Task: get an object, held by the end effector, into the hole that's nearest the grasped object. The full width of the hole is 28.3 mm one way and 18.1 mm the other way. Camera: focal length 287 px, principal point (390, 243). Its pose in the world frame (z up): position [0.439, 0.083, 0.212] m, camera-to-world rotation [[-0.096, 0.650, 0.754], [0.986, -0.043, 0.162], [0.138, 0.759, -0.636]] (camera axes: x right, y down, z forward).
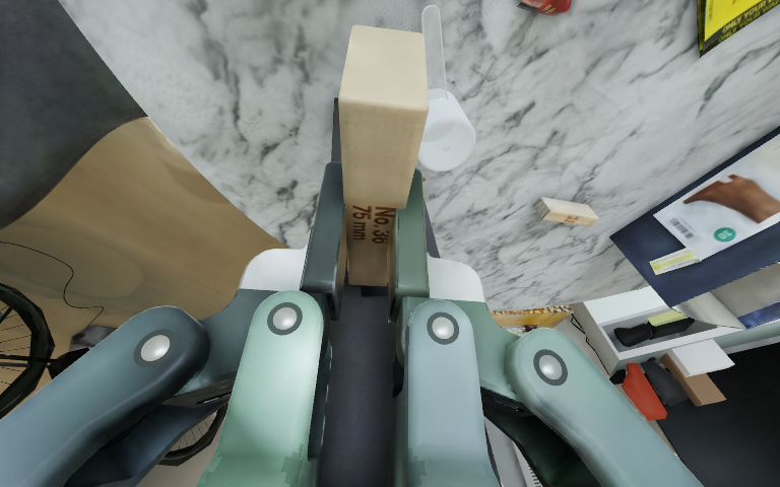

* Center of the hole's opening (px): (381, 266)
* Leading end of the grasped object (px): (369, 257)
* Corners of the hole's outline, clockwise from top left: (358, 241), (398, 240), (407, 295), (361, 297)
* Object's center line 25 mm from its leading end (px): (372, 221)
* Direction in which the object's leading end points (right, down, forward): [-0.10, 0.51, 0.85]
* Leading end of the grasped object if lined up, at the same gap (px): (382, 257)
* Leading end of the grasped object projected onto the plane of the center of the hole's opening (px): (369, 266)
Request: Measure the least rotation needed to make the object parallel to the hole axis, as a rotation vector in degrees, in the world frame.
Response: [0, -10, -1]
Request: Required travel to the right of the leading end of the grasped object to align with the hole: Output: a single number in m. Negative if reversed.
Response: 0.0052
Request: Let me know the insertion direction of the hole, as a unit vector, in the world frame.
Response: [1.00, 0.00, 0.00]
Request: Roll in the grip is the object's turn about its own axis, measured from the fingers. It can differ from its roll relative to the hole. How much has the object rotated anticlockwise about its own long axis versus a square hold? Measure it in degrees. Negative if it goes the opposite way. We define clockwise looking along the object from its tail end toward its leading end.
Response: 0
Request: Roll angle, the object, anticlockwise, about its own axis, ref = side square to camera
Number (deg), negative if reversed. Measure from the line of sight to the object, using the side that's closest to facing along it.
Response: 1
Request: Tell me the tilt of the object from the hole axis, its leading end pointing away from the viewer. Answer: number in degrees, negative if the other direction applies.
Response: 10
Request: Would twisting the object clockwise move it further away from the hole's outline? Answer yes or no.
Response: Yes
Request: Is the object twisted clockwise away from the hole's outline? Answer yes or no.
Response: Yes
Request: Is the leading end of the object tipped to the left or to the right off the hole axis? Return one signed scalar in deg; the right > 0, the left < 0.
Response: -1
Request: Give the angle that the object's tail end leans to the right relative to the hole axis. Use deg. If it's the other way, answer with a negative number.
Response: 1
